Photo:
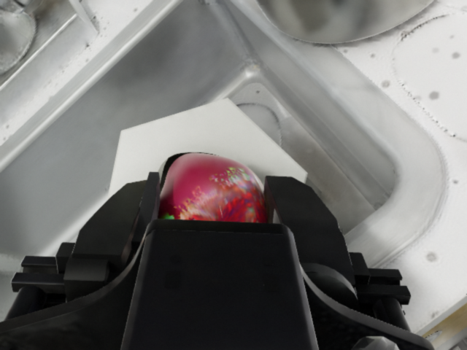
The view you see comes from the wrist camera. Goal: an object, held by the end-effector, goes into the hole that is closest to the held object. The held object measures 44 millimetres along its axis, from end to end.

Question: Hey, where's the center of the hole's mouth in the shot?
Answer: (203, 205)
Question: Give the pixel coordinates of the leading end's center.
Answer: (212, 203)
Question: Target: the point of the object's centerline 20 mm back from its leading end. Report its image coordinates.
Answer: (212, 213)
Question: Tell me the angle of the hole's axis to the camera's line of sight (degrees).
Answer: 11
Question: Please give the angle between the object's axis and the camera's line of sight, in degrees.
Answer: 10
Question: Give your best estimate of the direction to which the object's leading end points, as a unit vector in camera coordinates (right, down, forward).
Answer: [-0.04, -0.11, 0.99]
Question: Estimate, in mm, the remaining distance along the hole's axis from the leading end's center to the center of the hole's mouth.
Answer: Hard to tell from nearly end-on: about 0 to 19 mm. A look from the side would settle it.
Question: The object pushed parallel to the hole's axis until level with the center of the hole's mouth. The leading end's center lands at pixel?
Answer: (212, 202)
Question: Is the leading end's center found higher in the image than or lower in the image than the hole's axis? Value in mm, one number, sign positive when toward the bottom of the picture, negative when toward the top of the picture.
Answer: -1.1
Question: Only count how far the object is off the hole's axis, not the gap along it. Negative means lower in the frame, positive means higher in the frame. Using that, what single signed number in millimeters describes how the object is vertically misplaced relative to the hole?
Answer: +1.1 mm
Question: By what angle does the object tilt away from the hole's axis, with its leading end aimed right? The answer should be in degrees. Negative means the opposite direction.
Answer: -1
